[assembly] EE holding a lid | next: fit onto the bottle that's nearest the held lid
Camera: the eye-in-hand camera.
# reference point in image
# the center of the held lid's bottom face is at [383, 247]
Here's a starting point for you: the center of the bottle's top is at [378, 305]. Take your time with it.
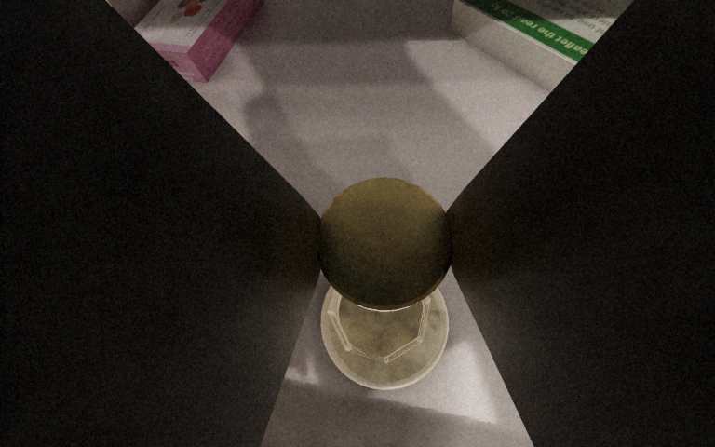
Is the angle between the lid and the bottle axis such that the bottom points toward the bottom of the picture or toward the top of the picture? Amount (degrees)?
Up, 6.9°
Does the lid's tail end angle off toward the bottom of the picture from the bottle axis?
Yes
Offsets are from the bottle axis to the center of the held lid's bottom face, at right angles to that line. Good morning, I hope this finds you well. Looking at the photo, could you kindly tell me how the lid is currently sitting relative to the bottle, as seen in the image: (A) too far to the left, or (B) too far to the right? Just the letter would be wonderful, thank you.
B
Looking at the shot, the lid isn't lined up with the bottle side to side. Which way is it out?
Right
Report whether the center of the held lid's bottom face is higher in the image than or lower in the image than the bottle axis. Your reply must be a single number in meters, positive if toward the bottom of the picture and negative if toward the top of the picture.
-0.0155
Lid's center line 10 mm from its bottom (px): [383, 237]
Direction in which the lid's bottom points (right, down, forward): [0.08, 0.32, 0.94]
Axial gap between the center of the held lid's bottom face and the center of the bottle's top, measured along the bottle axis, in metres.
Can't tell exactly when looking along the axis: roughly 0.0040 to 0.0150 m. A look from the side would settle it.
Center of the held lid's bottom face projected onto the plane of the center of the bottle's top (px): [384, 256]
